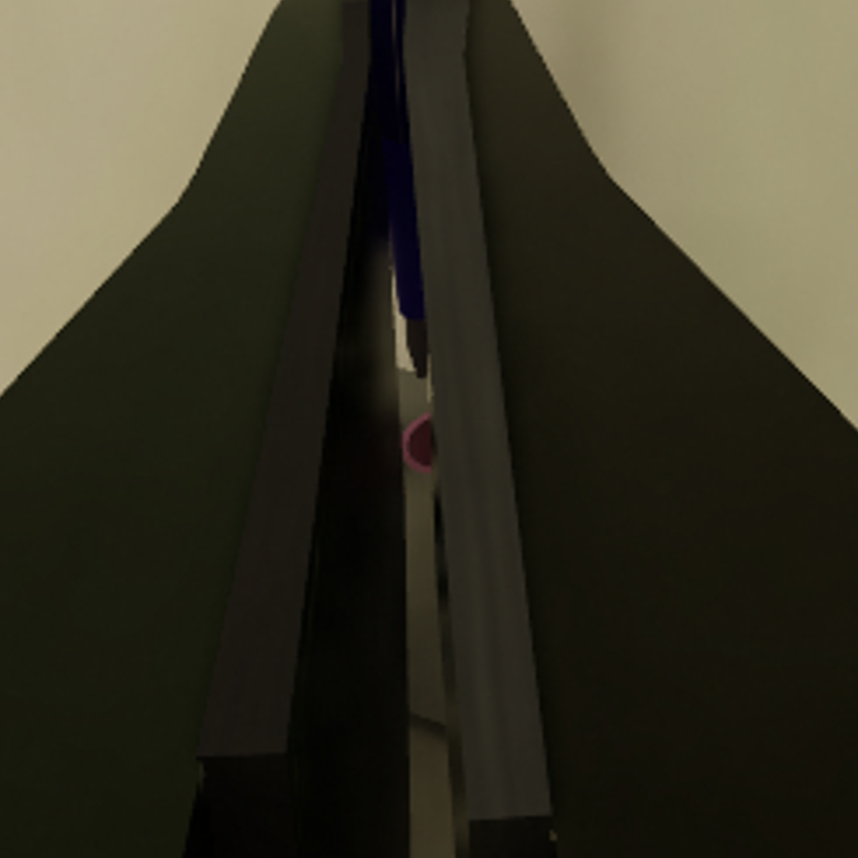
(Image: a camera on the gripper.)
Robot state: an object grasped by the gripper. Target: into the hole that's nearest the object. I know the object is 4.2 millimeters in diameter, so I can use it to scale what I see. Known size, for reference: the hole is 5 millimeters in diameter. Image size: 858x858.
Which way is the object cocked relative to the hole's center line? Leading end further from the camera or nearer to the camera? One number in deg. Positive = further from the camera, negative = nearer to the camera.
-1
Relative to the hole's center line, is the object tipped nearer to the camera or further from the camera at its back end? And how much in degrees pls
Further, 1 deg
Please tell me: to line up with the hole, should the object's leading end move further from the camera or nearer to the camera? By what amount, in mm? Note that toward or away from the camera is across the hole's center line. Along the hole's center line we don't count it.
Further, 2.8 mm
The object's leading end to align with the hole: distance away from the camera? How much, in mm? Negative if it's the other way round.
2.8
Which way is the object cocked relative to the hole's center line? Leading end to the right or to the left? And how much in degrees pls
Left, 8 deg
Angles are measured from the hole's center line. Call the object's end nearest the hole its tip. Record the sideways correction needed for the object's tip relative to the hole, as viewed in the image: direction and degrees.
Right, 8°
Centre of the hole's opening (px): (443, 440)
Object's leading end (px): (421, 375)
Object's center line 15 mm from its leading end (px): (410, 184)
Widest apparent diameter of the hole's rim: 73 px
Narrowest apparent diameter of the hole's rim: 52 px
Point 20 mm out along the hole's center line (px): (386, 209)
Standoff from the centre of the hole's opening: 8.4 mm
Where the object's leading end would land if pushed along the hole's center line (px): (445, 470)
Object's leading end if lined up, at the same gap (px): (420, 346)
